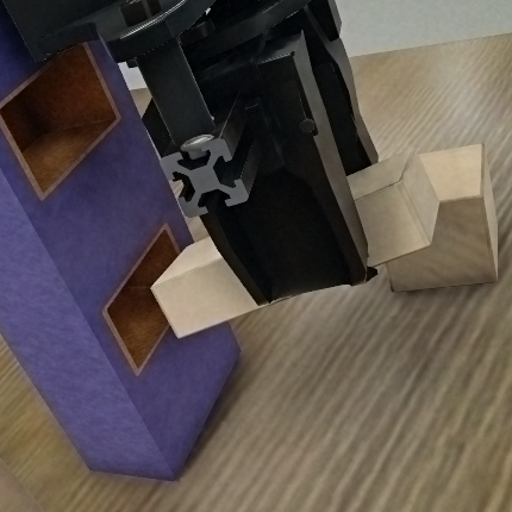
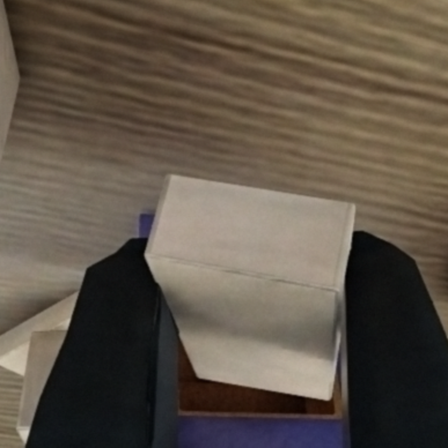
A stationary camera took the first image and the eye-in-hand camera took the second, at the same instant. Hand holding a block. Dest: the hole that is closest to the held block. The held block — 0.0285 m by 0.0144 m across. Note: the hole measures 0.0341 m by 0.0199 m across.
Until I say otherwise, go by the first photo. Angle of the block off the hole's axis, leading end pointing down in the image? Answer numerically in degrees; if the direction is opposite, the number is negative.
17.6

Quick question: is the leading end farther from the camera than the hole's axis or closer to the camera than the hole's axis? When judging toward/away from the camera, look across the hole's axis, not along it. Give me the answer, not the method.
closer

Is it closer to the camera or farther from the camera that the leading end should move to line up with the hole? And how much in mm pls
farther, 2 mm

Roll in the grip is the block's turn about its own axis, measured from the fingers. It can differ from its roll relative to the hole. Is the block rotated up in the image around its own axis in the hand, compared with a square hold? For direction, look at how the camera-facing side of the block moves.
yes

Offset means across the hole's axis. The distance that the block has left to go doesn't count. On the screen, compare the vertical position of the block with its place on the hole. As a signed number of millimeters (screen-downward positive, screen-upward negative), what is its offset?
-1 mm

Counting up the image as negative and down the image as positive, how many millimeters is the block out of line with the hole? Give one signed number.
-1 mm

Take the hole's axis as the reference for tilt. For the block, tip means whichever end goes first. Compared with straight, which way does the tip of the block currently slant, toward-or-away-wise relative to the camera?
Toward the camera

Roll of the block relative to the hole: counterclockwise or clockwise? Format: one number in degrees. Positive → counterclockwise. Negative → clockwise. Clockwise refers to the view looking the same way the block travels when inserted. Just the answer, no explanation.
-13.6

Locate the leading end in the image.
[181, 290]

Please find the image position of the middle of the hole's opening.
[152, 296]

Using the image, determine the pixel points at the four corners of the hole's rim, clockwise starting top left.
[165, 227], [191, 285], [138, 370], [106, 309]

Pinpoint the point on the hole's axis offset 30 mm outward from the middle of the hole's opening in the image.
[258, 292]

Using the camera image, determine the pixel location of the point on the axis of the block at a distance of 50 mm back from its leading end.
[374, 212]

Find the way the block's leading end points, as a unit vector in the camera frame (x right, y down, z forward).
[-0.80, 0.32, 0.50]

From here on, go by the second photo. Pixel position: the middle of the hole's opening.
[254, 371]

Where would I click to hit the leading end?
[267, 356]

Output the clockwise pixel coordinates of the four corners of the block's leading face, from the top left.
[209, 313], [340, 336], [330, 403], [194, 377]

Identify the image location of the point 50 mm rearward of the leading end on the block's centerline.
[254, 258]

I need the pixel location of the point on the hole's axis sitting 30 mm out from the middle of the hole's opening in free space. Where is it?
[279, 294]

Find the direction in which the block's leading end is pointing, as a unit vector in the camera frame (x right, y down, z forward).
[0.09, 0.48, 0.87]

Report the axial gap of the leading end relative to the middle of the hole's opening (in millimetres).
10 mm

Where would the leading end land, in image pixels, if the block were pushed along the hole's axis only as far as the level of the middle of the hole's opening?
[259, 380]

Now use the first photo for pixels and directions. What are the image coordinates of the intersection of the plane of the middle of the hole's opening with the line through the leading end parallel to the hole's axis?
[147, 292]

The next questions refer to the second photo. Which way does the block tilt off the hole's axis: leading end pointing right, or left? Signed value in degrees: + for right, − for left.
8.0

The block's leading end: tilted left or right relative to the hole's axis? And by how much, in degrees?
right, 8.0°

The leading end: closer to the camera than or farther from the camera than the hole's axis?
closer

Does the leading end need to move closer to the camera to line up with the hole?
no
